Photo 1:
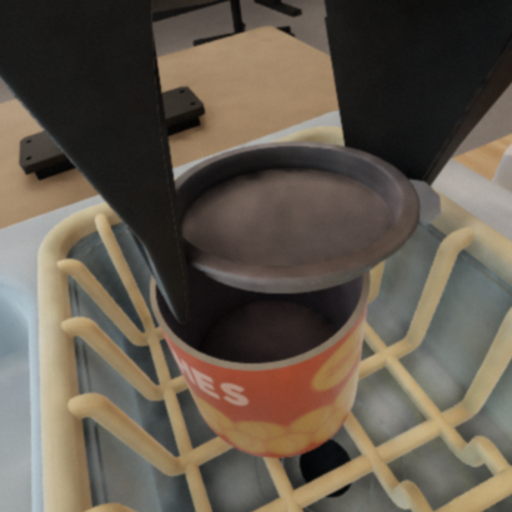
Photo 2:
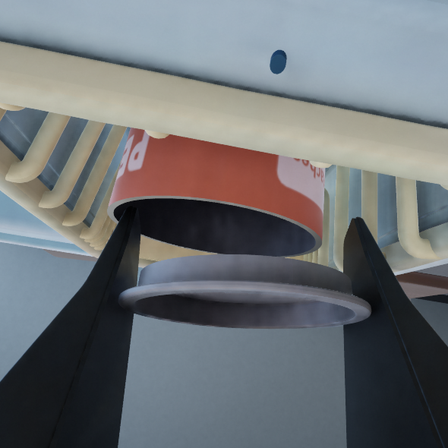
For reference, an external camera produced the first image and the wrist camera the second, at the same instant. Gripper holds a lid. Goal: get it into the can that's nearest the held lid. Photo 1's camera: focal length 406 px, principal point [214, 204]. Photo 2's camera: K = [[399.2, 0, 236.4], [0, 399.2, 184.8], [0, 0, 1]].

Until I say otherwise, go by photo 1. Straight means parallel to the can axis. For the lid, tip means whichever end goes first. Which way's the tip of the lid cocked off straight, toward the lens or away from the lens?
Toward

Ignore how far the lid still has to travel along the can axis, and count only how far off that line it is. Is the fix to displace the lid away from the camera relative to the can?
No

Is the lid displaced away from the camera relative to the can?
Yes

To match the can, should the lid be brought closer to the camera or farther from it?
Closer

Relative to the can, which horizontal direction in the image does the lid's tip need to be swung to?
Right

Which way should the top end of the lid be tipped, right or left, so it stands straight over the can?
It should be tipped left.

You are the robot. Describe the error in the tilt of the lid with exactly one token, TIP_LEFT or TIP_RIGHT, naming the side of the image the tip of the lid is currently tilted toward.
TIP_LEFT

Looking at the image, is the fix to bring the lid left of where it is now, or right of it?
The fix is to bring it left.

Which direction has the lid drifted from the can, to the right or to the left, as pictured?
It has drifted to the right.

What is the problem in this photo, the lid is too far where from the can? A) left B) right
B
